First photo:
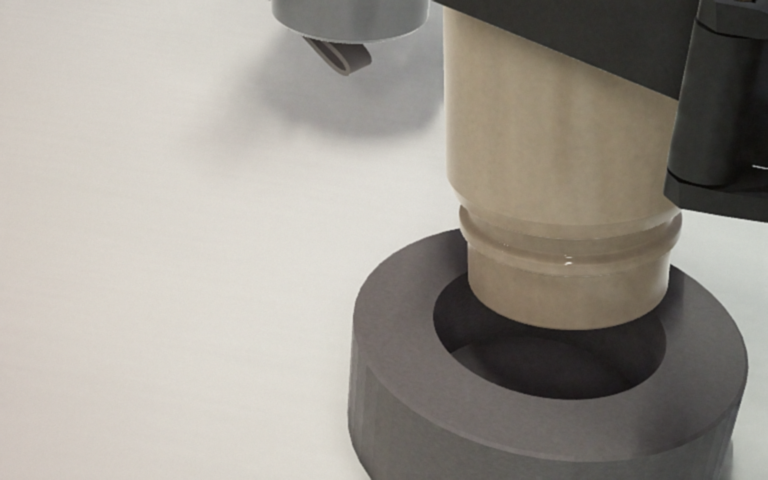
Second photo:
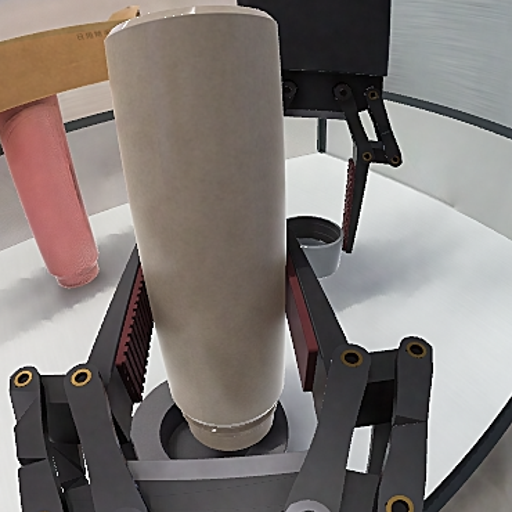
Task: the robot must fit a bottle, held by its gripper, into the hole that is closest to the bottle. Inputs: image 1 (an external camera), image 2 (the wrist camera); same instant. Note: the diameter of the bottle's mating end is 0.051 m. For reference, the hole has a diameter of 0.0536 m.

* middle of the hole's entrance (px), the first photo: (549, 324)
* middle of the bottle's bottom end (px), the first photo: (566, 277)
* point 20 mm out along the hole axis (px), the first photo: (561, 251)
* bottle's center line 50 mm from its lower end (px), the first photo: (574, 79)
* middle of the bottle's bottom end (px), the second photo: (230, 416)
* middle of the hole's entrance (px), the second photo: (206, 429)
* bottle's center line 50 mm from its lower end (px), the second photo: (223, 347)
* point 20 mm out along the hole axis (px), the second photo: (202, 409)
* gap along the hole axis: 4 mm
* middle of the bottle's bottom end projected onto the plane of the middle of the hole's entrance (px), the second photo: (231, 420)
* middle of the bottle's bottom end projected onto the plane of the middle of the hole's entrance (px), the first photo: (564, 292)
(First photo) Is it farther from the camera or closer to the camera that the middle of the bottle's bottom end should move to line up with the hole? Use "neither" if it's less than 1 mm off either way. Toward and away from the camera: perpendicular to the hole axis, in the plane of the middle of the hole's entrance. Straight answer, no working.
closer
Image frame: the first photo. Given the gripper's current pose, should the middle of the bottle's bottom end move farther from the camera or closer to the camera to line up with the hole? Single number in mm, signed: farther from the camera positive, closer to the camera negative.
-14
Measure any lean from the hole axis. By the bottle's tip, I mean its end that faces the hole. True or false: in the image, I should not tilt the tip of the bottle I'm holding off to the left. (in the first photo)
False
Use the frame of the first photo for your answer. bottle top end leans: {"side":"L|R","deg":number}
{"side":"L","deg":6}
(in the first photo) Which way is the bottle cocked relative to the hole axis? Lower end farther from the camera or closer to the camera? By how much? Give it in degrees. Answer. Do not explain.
closer, 3 degrees
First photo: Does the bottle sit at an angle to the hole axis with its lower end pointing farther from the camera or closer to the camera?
closer
